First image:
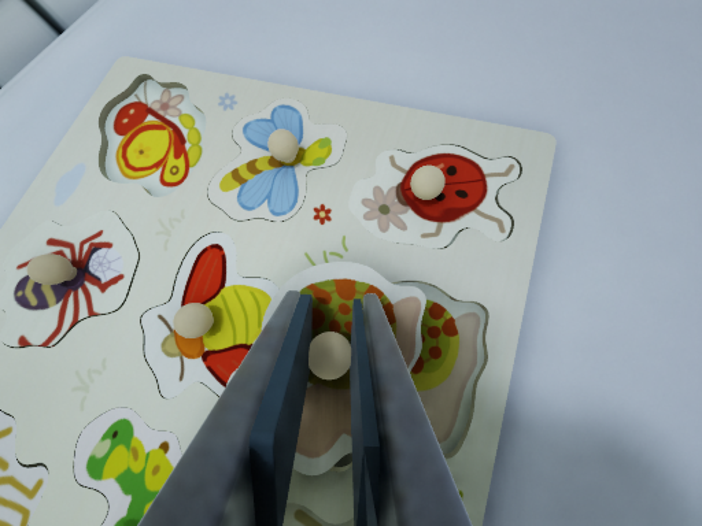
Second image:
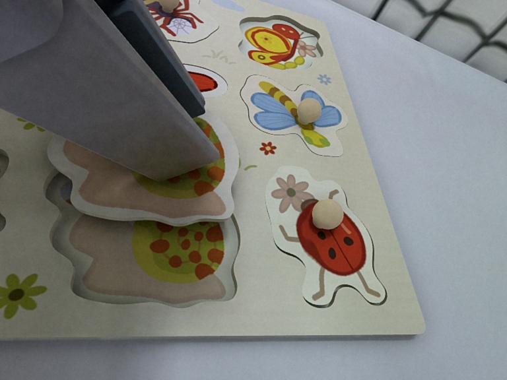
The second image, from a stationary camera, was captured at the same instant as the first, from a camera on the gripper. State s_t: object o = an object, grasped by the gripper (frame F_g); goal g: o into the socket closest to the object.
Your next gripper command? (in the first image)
Tilt the object's tail end 8.8° to the left and 6.6° toward the top of the picture, pivoting on its leading end. Move the object 23 mm to the right and 3 mm toward the bottom of the picture. Then push it straight in.
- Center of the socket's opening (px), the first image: (398, 377)
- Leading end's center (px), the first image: (324, 370)
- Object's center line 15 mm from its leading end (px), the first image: (322, 383)
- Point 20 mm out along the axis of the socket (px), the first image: (403, 387)
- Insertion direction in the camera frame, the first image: [0.10, 0.26, 0.96]
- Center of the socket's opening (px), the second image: (143, 228)
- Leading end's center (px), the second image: (141, 152)
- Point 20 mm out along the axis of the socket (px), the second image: (144, 199)
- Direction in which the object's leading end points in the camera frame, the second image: [-0.25, 0.37, 0.90]
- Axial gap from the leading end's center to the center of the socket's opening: 13 mm
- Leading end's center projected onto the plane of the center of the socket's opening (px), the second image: (141, 172)
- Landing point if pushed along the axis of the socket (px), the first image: (331, 366)
